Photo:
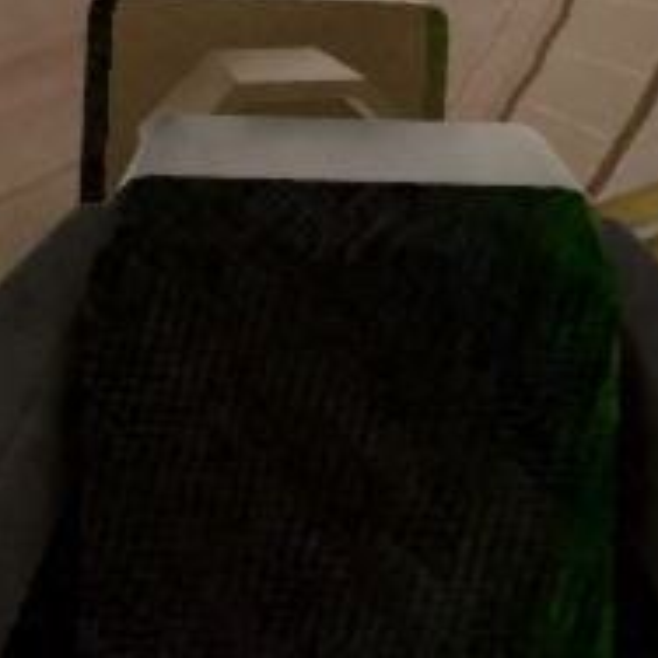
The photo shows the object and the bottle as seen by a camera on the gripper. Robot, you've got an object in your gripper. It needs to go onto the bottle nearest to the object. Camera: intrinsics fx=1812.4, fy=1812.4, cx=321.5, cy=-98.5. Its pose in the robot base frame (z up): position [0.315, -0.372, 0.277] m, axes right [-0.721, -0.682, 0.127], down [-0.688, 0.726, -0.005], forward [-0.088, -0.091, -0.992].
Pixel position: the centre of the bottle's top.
[306, 236]

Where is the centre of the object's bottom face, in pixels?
[340, 345]

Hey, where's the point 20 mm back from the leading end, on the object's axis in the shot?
[344, 428]

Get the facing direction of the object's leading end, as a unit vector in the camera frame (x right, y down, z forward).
[0.00, 0.01, 1.00]

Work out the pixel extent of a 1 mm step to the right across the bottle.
14.1

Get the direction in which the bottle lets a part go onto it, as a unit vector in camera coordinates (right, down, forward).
[-0.13, 0.01, 0.99]

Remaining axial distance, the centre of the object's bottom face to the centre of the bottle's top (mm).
Can't tell exactly when looking along the axis: probably 0 to 9 mm. A look from the side would help.

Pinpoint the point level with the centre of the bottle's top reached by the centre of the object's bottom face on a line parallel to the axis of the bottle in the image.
[333, 333]

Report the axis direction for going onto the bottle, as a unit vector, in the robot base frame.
[0.00, 0.00, -1.00]

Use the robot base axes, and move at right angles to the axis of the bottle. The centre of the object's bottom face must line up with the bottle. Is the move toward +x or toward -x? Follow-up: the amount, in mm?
6.1 mm +x

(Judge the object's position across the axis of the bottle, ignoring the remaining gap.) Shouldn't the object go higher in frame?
Yes

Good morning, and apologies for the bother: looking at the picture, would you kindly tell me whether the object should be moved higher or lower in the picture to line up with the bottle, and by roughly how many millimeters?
Higher, by 6.9 mm

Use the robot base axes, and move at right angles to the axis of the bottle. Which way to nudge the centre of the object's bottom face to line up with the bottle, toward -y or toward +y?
-y

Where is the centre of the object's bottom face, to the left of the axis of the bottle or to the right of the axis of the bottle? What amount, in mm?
1.9 mm right

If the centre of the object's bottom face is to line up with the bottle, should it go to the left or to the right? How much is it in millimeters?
1.9 mm left

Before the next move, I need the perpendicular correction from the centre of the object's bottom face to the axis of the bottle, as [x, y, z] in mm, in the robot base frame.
[6.1, -3.7, 0.0]

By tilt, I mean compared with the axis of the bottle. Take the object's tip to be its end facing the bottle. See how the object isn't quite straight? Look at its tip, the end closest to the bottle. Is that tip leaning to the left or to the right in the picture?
Right
